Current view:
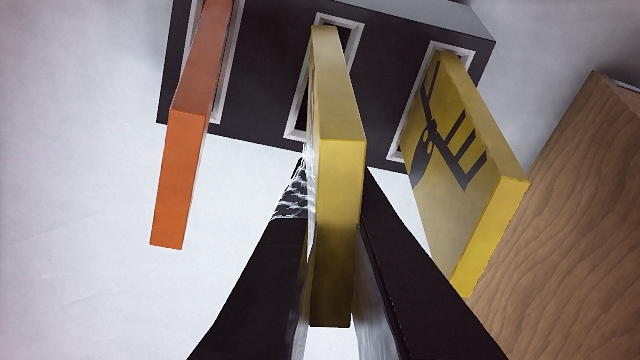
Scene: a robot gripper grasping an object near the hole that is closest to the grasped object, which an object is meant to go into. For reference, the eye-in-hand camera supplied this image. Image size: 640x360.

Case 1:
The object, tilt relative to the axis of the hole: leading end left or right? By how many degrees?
0°
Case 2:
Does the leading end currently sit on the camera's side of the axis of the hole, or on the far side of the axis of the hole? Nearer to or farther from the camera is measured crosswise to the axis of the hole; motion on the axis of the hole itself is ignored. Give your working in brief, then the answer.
Leading end at x=320, y=84, hole at x=321, y=83
Gap along the axis ≈ 4.8 mm
Pushed straight in, it lands at x=319, y=77
Its miss has a component of 6.5 px towards the camera
Scale that way ≈ 3.09 px/mm
Offset = 6.5 / 3.09 = 2.1 mm
Final answer: Camera's side
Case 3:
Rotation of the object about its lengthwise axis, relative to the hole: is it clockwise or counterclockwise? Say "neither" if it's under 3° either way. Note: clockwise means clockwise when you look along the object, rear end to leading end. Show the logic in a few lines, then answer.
Across its leading end, its midline runs from x=308, y=83 to x=332, y=84
Matched to the hole, that would run from x=308, y=81 to x=332, y=87
So it's rolled about 11° counterclockwise
Final answer: Counterclockwise
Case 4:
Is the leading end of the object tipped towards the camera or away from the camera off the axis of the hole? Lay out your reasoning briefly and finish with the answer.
If it were straight, the object would be seen about 25° from end-on
It's seen about 15° from end-on
Its rear end leans 25 - 15 = 10° towards the camera, so its leading end points away from the camera
Final answer: Away
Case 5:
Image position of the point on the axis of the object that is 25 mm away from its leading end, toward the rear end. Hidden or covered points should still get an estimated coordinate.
x=323, y=110
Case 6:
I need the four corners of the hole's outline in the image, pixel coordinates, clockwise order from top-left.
x=320, y=19, x=356, y=28, x=322, y=140, x=290, y=134
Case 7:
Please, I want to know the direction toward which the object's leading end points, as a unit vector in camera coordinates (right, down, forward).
[-0.03, -0.41, 0.91]
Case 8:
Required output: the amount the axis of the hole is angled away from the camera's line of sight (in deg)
25
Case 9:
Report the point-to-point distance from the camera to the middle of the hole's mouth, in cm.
19.1 cm
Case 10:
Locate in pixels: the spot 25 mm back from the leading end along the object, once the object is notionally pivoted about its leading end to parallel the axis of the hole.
x=324, y=125
